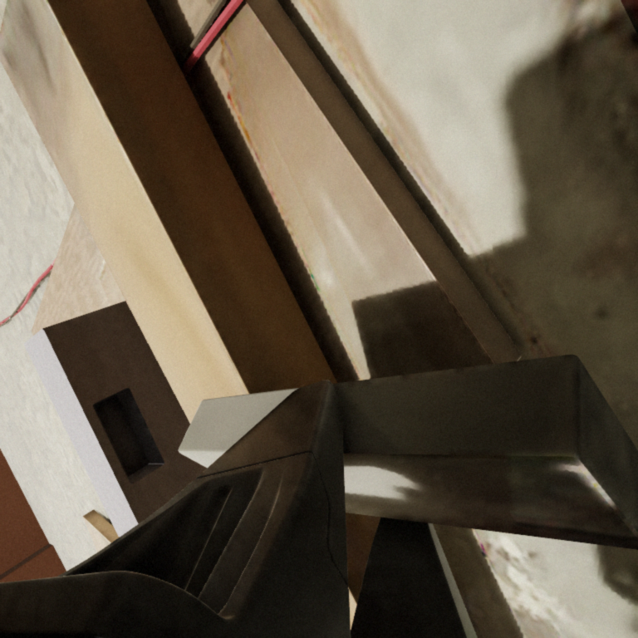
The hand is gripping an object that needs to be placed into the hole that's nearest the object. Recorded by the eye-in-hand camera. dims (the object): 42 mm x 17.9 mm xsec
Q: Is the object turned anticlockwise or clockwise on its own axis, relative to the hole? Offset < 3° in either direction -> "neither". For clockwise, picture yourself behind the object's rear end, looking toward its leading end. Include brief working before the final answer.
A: Across its leading end, its midline runs from (227, 479) to (247, 428)
Matched to the hole, that would run from (217, 468) to (256, 439)
So it's rolled about 34° anticlockwise
Answer: anticlockwise

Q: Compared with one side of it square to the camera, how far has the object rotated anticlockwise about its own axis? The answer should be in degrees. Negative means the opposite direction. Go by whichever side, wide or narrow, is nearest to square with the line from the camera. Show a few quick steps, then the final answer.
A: Across its leading end, its midline runs from (227, 479) to (247, 428)
Square to the camera, that would run from (236, 481) to (239, 425)
So it's rolled about 24° clockwise
Answer: -24

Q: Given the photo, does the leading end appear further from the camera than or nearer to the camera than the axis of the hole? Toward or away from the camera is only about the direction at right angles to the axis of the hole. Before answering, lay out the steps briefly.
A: Leading end at (237, 453), hole at (130, 435)
Gap along the axis ≈ 97.4 mm
Pushed straight in, it lands at (127, 455)
Its miss has a component of 1.9 px nearer to the camera
Scale that way ≈ 2.09 px/mm
Offset = 1.9 / 2.09 = 0.9 mm
Answer: nearer

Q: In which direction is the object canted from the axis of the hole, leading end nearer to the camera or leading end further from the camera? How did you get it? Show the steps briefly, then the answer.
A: Leading end at (237, 453)
50 mm back along its center line: (353, 455)
If it were straight, that would be at (344, 450)
The difference has a component of 8.8 px further from the camera
At about 2.72 px/mm, that's 8.8 / 2.72 = 3.2 mm
Its rear end leans asin(3.2 / 50) = 4° that way, so its leading end points nearer to the camera
Answer: nearer

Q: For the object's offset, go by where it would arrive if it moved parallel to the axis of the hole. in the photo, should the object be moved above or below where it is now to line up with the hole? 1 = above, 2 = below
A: 1

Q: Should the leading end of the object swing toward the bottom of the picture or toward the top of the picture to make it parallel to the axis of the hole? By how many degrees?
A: 2° down

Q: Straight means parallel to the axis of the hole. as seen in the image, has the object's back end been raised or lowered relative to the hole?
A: it's been lowered.

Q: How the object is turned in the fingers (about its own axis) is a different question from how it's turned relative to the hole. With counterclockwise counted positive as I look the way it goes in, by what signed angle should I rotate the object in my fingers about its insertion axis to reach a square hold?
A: -14°

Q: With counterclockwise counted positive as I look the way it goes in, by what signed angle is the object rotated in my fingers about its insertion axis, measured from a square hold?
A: 14°

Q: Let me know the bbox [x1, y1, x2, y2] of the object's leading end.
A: [175, 398, 288, 504]

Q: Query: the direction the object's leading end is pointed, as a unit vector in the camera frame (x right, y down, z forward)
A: [-0.72, 0.18, 0.67]

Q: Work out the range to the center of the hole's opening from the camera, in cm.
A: 25.0 cm

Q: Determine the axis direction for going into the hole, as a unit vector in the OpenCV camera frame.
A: [-0.67, 0.22, 0.71]
